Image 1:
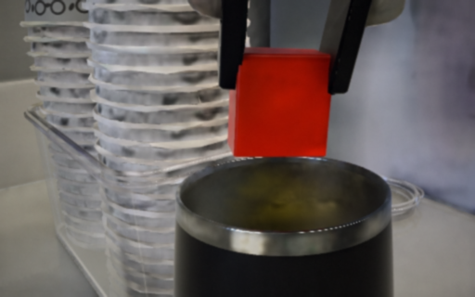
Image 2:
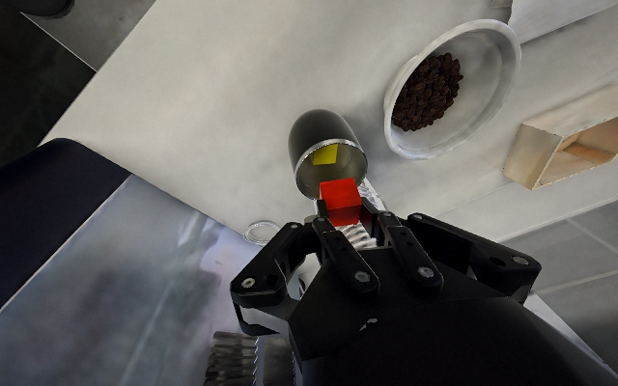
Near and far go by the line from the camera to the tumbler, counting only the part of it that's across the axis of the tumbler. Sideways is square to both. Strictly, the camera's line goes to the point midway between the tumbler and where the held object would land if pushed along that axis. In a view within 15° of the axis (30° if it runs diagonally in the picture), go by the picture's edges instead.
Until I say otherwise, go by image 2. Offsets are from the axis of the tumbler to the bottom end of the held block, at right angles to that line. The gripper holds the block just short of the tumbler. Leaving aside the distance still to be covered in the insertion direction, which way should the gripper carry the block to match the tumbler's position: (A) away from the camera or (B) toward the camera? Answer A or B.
B
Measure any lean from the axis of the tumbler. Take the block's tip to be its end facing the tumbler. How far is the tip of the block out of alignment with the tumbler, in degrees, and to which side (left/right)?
7 degrees, right
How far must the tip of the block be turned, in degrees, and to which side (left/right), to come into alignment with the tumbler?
7 degrees, left
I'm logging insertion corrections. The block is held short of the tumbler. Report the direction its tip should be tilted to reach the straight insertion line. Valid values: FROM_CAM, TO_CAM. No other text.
FROM_CAM
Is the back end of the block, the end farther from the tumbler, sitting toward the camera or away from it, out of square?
Away from it
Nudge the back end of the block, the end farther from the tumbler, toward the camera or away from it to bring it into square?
Toward the camera
